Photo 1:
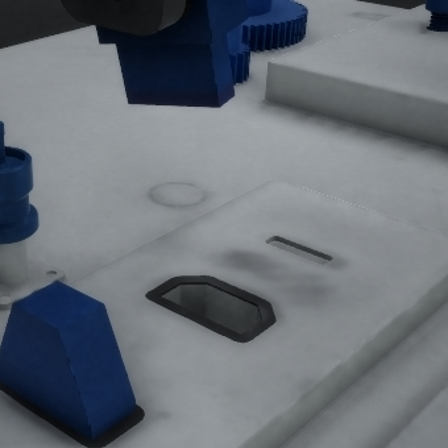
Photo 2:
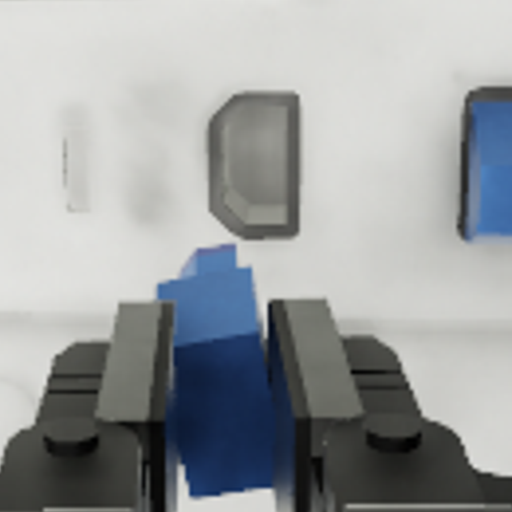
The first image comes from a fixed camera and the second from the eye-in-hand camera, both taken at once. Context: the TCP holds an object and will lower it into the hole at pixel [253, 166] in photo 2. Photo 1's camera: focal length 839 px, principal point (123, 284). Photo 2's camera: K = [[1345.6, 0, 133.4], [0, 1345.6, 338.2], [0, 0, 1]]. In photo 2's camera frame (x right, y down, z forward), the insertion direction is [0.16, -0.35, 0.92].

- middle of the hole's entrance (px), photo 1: (215, 303)
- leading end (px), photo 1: (184, 97)
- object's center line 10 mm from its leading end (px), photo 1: (174, 38)
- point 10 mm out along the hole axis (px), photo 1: (218, 254)
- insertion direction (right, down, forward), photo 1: [0.00, 0.86, 0.51]
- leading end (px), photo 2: (217, 307)
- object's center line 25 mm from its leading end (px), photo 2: (222, 408)
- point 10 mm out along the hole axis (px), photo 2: (248, 182)
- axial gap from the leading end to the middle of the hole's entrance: 35.2 mm
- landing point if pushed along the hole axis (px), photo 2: (241, 232)
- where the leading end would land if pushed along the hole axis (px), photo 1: (177, 279)

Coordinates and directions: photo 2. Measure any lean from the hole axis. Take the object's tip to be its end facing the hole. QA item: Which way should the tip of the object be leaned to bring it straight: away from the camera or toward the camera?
The tip should be leaned 6.0° away from the camera.

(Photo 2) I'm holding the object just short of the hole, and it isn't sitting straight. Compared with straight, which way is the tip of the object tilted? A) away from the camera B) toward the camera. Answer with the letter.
B

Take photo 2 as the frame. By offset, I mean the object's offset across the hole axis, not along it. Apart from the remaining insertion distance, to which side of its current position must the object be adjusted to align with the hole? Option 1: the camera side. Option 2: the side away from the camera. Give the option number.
1

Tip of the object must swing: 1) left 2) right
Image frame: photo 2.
2

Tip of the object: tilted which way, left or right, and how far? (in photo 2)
9.6° to the left

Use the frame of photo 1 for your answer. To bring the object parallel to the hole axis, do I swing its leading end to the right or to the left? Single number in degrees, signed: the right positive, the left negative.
-11.3

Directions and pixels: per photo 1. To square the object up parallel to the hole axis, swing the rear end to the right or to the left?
right
